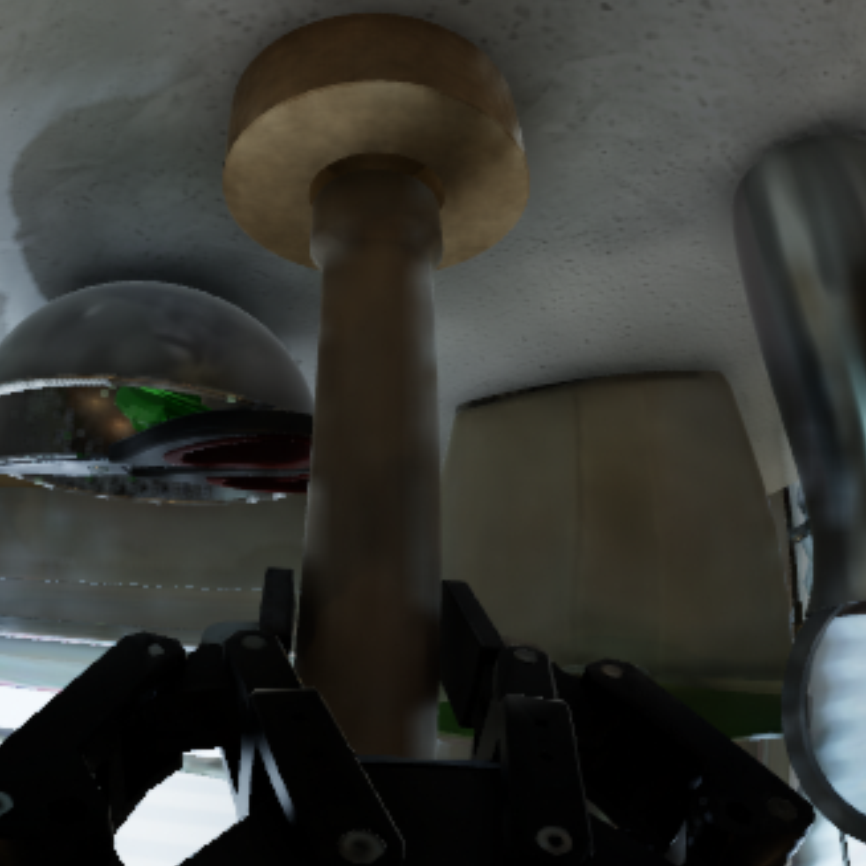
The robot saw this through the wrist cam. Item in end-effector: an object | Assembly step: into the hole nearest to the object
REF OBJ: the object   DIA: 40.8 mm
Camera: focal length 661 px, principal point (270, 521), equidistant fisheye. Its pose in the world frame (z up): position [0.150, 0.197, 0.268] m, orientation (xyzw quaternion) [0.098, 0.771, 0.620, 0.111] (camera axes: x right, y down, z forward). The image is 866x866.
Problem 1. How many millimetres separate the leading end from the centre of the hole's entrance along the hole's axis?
2.0 mm

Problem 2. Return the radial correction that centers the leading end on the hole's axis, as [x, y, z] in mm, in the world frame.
[-0.8, -2.8, 0.0]

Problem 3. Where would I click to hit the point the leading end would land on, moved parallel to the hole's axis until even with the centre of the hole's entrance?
(375, 202)

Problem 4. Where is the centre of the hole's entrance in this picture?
(376, 196)

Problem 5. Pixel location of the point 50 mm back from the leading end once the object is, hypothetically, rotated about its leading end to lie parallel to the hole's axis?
(379, 343)

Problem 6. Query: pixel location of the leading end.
(376, 207)

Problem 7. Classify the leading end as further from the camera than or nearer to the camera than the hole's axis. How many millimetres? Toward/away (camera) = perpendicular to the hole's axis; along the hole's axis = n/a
Further, 2.9 mm

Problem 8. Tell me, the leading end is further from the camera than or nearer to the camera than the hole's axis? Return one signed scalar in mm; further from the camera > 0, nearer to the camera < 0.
2.9

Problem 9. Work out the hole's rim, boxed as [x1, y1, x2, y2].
[308, 152, 444, 235]

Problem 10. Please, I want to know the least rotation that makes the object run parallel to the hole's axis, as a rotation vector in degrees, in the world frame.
[-1, -1, 0]

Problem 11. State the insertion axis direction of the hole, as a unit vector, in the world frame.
[0.00, 0.00, -1.00]

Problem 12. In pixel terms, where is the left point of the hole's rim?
(309, 198)

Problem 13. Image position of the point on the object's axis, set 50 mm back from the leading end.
(377, 341)

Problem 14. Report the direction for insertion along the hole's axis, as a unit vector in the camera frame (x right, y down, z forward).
[0.05, -0.98, 0.21]
